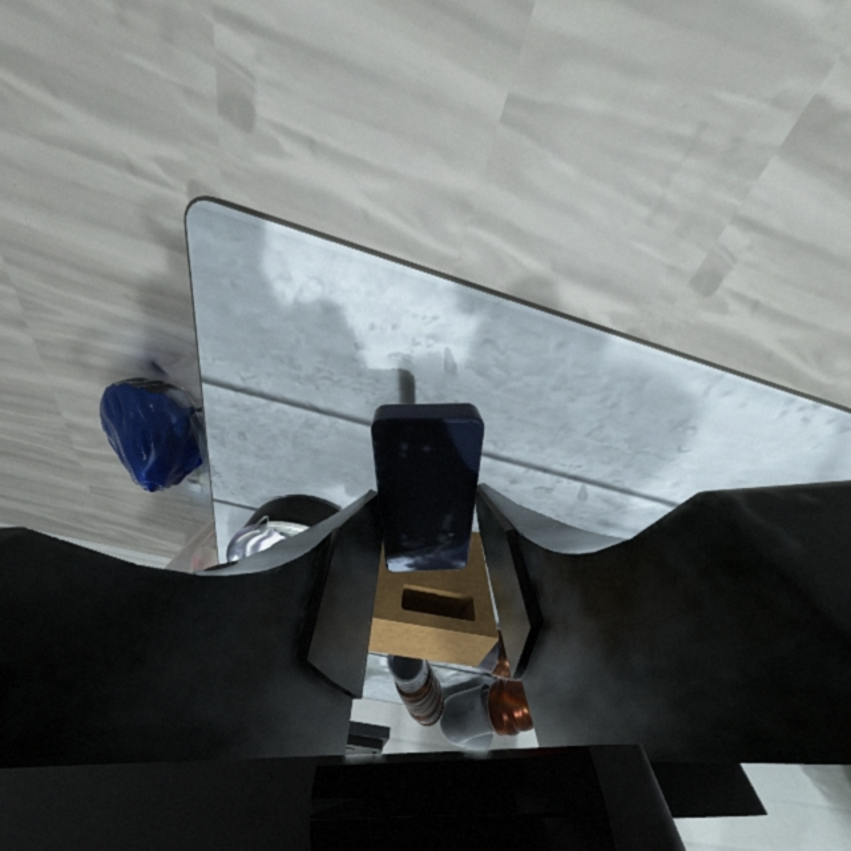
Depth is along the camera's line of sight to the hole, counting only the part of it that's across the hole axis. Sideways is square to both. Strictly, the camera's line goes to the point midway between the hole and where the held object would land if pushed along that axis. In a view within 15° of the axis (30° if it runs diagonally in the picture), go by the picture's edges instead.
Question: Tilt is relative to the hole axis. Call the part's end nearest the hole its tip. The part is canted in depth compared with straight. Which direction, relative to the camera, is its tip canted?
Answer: Away from the camera
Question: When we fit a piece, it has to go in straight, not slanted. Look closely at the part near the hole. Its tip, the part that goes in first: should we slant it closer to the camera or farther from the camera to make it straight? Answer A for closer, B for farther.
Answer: A
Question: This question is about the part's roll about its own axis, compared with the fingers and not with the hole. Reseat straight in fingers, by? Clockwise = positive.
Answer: +2°
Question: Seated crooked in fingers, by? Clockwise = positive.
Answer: -2°
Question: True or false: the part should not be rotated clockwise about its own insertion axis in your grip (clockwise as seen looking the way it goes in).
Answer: False
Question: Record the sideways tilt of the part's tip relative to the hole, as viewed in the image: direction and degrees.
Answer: Right, 14°
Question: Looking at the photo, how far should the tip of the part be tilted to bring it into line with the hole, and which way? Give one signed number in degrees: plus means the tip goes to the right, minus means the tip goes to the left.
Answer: -14°
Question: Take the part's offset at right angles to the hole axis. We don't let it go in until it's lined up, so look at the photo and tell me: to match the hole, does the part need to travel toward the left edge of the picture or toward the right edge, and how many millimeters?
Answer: Toward the right edge, 15.3 mm
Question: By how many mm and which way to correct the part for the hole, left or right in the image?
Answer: 15.3 mm right
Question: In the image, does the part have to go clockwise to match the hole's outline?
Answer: Yes.
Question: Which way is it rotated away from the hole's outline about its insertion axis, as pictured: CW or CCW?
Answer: CCW
